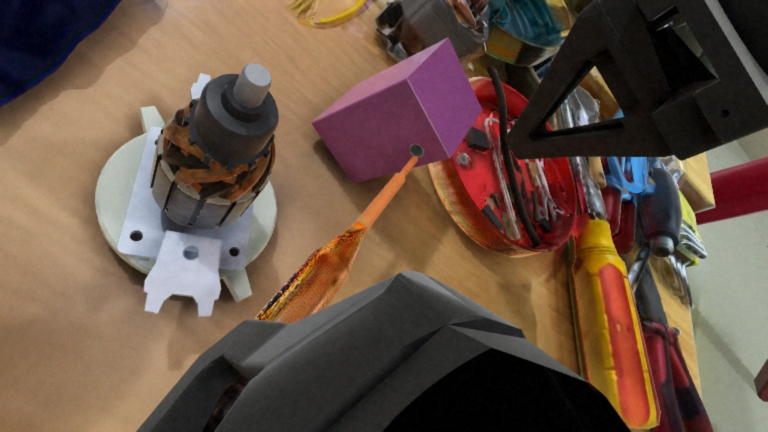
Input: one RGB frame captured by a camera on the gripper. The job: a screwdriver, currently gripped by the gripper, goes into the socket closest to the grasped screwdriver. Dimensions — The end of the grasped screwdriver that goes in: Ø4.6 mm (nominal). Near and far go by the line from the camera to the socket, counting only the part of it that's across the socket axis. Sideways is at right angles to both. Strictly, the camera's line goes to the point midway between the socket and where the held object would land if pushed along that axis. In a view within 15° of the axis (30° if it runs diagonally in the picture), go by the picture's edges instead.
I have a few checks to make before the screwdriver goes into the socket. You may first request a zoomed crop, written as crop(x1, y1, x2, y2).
crop(370, 130, 470, 230)
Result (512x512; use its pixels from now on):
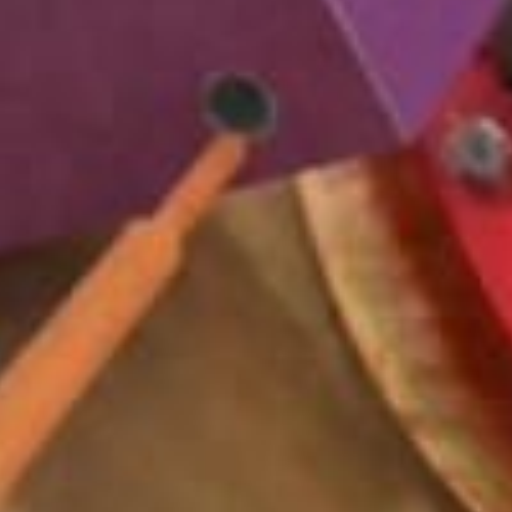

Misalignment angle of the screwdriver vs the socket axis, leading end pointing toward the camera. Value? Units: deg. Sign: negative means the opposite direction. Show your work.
Leading end at (240, 136)
30 mm back along its center line: (52, 371)
If it were straight, that would be at (48, 386)
The difference has a component of 14.0 px toward the camera
At about 9.4 px/mm, that's 14.0 / 9.4 = 1.5 mm
Its rear end leans asin(1.5 / 30) = 3° that way, so its leading end points away from the camera
So: -3

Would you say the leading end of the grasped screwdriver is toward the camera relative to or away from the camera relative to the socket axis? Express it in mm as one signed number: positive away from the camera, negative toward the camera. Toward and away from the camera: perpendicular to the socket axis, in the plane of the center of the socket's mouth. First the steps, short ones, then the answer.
Leading end at (240, 136), socket at (239, 105)
Gap along the axis ≈ 2.3 mm
Pushed straight in, it lands at (253, 119)
Its miss has a component of 2.4 px away from the camera
Scale that way ≈ 9.9 px/mm
Offset = 2.4 / 9.9 = 0.2 mm
So: 0.2
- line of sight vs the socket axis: 43°
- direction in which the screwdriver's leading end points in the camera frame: [0.46, -0.61, 0.64]
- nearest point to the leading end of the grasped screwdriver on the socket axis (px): (225, 122)
